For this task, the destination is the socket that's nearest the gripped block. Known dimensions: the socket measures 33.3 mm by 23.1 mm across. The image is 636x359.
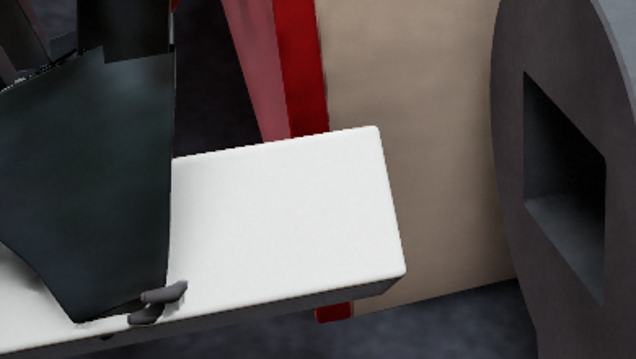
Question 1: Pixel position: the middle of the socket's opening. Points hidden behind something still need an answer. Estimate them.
(561, 184)
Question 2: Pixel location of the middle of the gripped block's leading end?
(382, 214)
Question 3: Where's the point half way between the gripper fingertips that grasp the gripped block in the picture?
(113, 307)
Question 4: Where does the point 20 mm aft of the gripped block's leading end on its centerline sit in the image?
(236, 241)
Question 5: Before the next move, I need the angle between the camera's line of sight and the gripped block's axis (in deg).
84 degrees
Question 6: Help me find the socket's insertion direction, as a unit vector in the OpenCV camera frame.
[0.92, -0.15, 0.36]
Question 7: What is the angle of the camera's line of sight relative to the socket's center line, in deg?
72 degrees
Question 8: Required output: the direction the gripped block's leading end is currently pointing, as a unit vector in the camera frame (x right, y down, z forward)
[0.95, -0.17, 0.27]
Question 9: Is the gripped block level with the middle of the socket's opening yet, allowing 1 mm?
No
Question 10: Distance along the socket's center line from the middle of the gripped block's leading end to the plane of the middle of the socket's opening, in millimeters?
26.3 mm
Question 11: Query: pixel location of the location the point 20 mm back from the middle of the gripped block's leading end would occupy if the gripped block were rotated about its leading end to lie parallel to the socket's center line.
(236, 238)
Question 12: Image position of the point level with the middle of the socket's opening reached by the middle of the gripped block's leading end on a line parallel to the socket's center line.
(560, 185)
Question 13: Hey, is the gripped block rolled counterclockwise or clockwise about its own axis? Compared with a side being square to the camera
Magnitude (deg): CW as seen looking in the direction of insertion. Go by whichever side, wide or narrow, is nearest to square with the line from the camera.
Counterclockwise, 6 degrees
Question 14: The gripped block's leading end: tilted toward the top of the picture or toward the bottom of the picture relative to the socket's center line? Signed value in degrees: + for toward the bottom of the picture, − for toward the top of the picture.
-1
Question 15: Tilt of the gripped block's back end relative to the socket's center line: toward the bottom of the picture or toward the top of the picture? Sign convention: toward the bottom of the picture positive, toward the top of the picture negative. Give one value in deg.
1
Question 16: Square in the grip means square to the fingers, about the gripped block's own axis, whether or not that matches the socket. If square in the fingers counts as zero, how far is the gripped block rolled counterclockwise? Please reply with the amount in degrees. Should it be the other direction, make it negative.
19
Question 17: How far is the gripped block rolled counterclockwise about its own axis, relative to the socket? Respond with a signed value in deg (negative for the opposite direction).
35
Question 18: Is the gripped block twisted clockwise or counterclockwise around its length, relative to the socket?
Counterclockwise
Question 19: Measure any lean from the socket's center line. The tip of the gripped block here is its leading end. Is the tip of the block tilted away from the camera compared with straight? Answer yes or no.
no
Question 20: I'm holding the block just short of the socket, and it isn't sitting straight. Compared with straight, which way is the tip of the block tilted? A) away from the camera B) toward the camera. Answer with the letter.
B
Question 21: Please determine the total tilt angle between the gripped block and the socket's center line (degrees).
6 degrees
